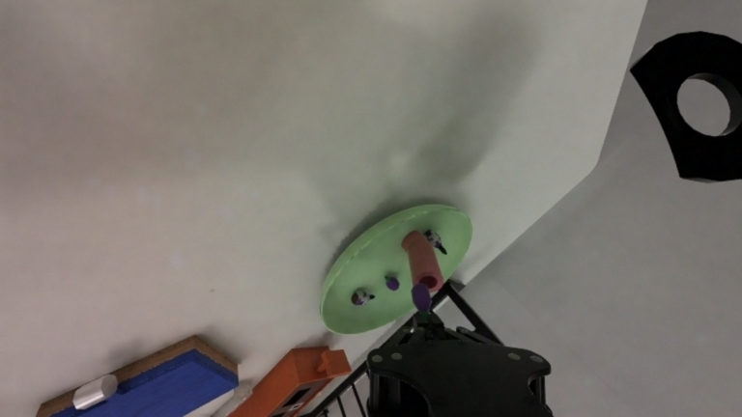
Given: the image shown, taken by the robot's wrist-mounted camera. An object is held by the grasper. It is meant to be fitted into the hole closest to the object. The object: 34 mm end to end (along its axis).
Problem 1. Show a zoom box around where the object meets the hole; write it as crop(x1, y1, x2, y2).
crop(380, 250, 480, 350)
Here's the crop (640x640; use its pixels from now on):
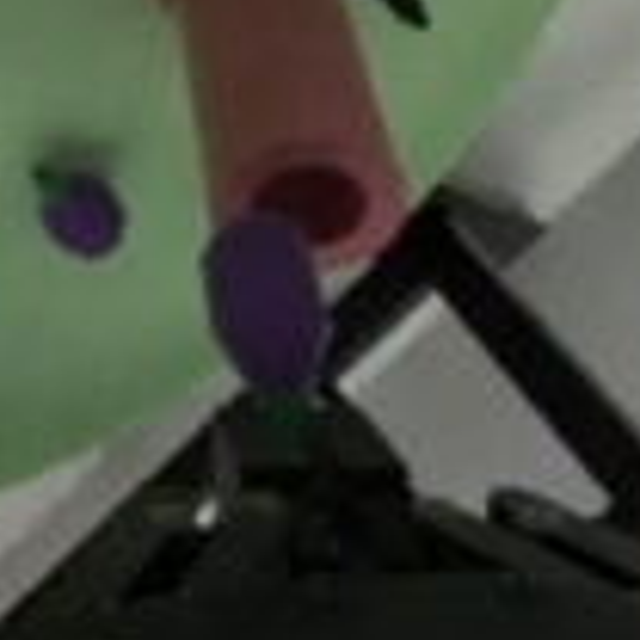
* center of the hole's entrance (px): (308, 208)
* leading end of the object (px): (251, 235)
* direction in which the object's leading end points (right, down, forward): [-0.01, -0.60, 0.80]
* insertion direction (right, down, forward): [0.03, -0.49, 0.87]
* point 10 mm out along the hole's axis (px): (322, 264)
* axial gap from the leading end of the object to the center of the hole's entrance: 11.2 mm
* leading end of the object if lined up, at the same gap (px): (324, 271)
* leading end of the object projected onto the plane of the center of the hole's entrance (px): (239, 173)
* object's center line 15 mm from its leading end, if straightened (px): (269, 328)
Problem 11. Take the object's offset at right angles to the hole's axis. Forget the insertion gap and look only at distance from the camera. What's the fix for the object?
Move it away from the camera.
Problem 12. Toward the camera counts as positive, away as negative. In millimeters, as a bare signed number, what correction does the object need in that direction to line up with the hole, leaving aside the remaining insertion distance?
-9.4
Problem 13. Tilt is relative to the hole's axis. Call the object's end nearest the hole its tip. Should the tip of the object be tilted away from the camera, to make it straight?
Yes
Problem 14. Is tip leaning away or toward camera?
toward
